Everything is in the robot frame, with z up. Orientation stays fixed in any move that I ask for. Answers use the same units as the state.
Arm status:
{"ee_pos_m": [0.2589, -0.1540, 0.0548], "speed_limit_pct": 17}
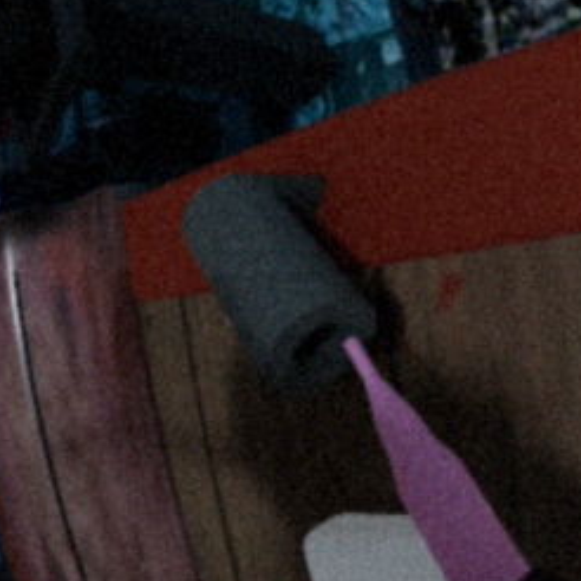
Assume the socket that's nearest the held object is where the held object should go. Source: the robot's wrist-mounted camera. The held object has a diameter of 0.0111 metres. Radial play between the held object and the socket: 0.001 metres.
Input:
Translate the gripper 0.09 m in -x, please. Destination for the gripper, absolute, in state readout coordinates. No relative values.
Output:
[0.1689, -0.1540, 0.0548]

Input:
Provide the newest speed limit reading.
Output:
17%
